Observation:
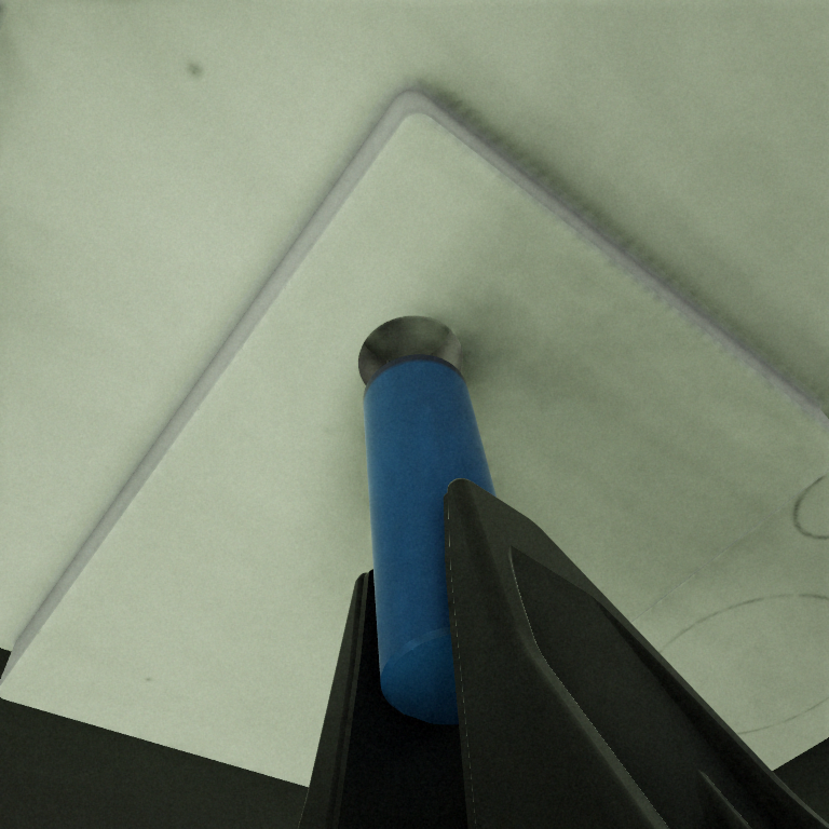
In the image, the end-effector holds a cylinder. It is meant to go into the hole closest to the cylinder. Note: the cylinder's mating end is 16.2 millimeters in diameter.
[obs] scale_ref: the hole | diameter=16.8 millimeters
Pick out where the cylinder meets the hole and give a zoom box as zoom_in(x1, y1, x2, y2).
zoom_in(210, 290, 580, 660)
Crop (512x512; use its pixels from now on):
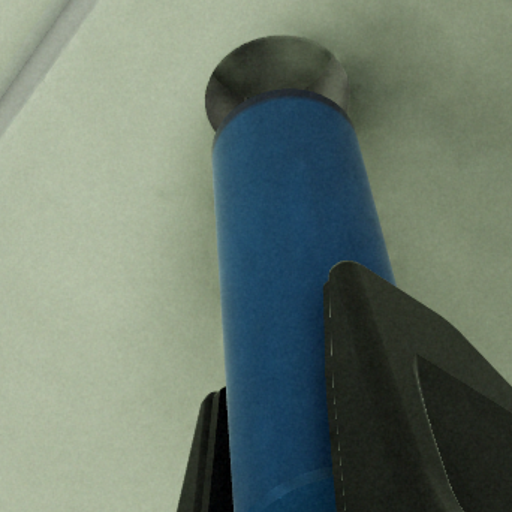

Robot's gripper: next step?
It's lined up and straight, so slide it straight in.

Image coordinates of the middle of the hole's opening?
(277, 100)

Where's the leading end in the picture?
(284, 149)

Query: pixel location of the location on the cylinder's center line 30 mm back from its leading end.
(317, 343)

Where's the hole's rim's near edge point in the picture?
(267, 37)

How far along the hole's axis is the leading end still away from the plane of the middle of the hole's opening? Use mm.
9.3 mm
